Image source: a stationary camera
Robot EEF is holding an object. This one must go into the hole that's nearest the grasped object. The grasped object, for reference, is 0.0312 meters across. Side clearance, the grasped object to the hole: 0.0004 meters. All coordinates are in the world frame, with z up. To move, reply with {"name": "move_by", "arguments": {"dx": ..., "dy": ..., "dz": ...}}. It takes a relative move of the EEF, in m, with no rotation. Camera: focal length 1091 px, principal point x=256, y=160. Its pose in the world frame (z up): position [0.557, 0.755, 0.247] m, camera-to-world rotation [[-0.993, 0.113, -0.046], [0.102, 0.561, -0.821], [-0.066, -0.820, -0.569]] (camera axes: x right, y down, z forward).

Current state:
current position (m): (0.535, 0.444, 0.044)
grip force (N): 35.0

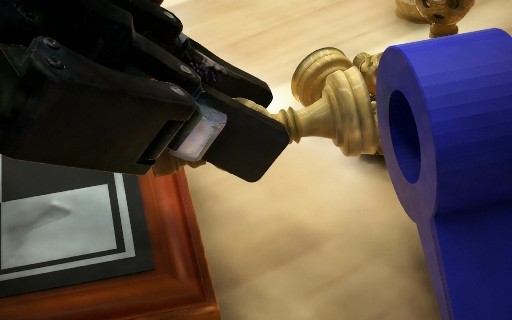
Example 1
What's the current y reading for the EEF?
0.444
